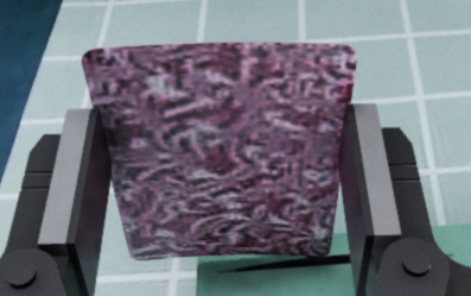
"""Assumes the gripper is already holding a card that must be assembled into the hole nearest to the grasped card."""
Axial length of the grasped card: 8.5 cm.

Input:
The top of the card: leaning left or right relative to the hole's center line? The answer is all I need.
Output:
right
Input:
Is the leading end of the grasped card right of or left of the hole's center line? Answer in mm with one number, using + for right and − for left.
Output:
-29.0
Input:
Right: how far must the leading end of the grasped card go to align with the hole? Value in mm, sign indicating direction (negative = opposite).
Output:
29.0
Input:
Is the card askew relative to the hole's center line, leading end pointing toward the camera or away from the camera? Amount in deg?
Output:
4.1° away
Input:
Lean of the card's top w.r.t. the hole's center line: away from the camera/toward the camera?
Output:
toward
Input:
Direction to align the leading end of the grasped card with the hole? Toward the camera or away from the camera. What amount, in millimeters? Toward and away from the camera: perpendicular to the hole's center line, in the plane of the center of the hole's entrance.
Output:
3.9 mm toward
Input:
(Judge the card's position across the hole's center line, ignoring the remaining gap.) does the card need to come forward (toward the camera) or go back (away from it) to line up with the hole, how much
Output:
forward, 3.9 mm
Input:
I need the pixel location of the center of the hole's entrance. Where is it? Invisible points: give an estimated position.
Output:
(334, 259)
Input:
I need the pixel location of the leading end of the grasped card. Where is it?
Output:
(231, 256)
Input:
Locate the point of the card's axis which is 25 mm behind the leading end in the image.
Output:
(228, 208)
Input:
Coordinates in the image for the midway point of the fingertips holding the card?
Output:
(224, 144)
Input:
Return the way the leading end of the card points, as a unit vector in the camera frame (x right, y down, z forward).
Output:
[-0.02, 0.65, 0.76]
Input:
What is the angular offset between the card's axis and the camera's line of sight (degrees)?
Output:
29.2
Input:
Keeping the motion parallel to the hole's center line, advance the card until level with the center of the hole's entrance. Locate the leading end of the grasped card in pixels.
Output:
(232, 261)
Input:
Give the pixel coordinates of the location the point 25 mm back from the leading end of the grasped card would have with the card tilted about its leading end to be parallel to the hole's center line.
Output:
(219, 203)
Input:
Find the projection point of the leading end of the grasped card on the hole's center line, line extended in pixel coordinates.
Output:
(334, 255)
